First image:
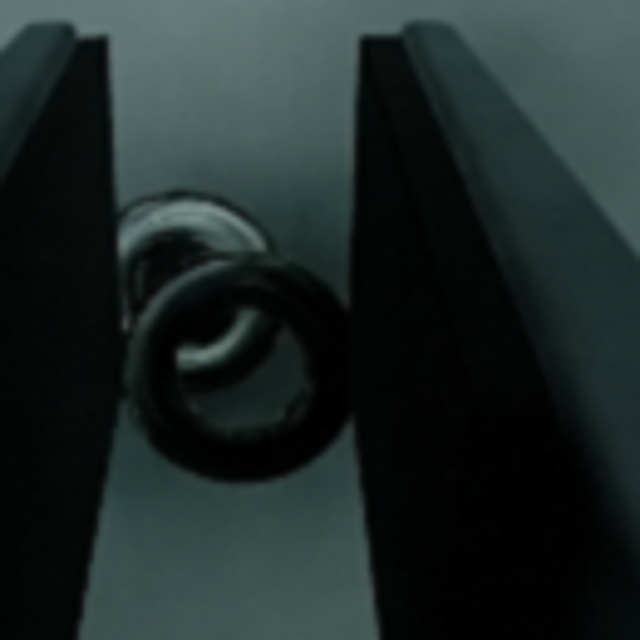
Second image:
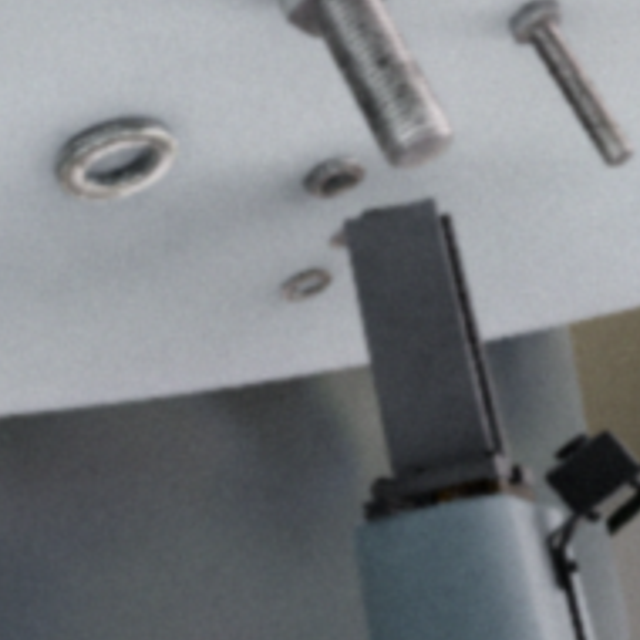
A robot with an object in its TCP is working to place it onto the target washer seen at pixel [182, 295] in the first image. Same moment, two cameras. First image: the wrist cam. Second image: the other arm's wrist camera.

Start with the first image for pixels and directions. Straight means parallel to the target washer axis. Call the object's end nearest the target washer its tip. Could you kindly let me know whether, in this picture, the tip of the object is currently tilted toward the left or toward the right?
The tip is tilted toward the left.

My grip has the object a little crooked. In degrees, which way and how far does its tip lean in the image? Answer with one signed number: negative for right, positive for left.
10.1°

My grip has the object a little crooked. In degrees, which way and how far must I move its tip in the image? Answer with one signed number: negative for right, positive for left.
-10.1°

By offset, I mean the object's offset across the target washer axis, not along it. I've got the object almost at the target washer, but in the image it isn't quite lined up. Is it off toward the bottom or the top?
bottom

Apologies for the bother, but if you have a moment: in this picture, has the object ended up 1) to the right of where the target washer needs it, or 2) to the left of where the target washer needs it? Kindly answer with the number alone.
1

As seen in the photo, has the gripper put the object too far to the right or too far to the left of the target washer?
It has put it too far to the right.
